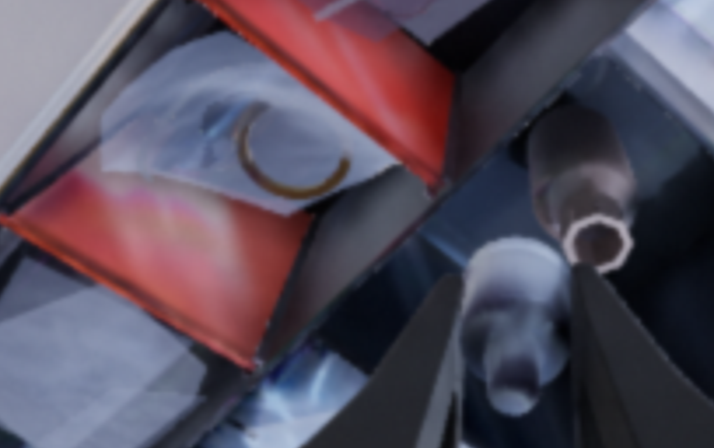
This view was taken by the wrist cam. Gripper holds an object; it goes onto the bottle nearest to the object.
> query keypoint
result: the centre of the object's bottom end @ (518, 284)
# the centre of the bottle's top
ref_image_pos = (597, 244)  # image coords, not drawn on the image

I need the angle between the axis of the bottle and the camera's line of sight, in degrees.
36

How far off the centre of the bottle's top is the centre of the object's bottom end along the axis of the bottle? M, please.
0.0220 m

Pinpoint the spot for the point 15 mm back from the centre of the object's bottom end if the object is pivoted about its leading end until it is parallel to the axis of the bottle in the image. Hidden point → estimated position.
(523, 359)

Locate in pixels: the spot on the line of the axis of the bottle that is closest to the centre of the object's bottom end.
(617, 330)

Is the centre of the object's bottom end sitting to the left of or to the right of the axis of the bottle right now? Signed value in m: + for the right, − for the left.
-0.0138

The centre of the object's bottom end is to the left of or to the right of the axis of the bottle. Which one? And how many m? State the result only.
0.0138 m left

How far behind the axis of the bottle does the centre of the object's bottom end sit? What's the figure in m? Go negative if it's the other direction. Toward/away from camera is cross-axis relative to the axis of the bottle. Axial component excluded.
-0.0108

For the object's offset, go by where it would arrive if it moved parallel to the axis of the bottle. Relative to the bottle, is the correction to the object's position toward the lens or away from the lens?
Away from the lens

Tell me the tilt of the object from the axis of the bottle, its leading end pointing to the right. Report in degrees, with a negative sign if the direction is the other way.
+3
